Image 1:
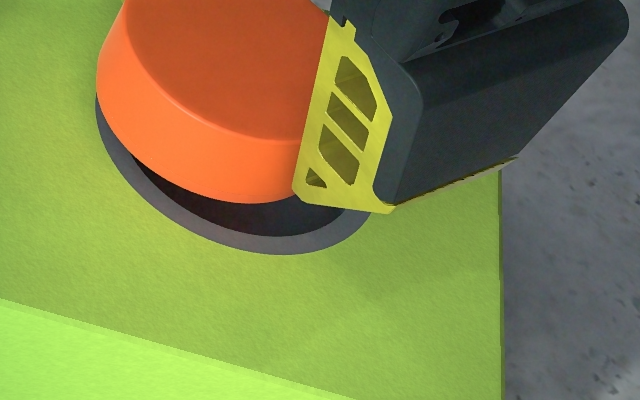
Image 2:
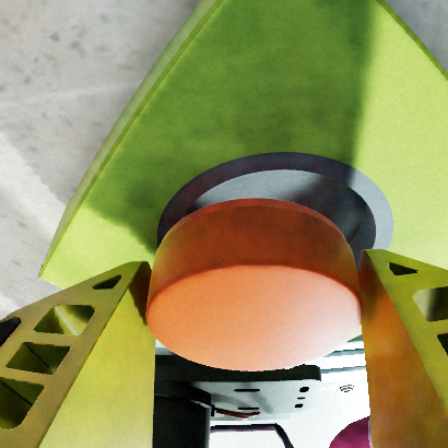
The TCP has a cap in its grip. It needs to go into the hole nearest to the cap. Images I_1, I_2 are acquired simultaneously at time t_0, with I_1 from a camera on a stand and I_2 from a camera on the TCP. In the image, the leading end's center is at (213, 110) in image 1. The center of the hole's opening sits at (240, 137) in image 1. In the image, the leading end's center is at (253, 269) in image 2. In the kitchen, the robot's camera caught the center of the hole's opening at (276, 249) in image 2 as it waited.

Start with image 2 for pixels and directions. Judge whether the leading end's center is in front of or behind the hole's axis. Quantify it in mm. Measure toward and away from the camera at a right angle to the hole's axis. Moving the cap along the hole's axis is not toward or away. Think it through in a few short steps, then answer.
Image 2: leading end at (253, 269), hole at (276, 249)
Image 1: leading end at (213, 110), hole at (240, 137)
Let g be the gap along the axis, d the offset away from image 2's camera, and s the offset to the right in image 2
s ≈ -6.2 mm
In image 2 it looks 4.6 mm out along the axis: 0.77 g + 0.63 d + 0.03 s = 4.6
In image 1 it looks 2.3 mm out along the axis: 0.74 g - 0.56 d - 0.36 s = 2.3
Solving: g = 3.0 mm, d = 3.9 mm
Final answer: behind, 3.9 mm
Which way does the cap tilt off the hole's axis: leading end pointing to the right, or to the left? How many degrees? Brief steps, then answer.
Leading end at (253, 269)
10 mm back along its center line: (254, 301)
If it were straight, that would be at (254, 301)
The difference has a component of 0.3 px to the left
At about 4.12 px/mm, that's 0.3 / 4.12 = 0.1 mm
Its rear end leans asin(0.1 / 10) = 1° that way, so its leading end points to the right
Final answer: right, 1 degree
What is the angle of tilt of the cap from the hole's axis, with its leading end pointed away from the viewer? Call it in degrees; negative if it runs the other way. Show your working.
If it were straight, the cap would be seen about 53° from end-on
It's seen about 52° from end-on
Its rear end leans 53 - 52 = 1° toward the viewer, so its leading end points away from the viewer
Final answer: +1
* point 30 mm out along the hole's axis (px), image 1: (292, 35)
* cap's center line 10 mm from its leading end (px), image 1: (230, 76)
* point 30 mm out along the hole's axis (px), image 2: (284, 357)
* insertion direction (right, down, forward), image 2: [0.01, -0.68, 0.73]
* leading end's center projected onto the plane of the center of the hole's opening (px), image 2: (253, 260)
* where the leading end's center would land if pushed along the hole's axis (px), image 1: (208, 120)
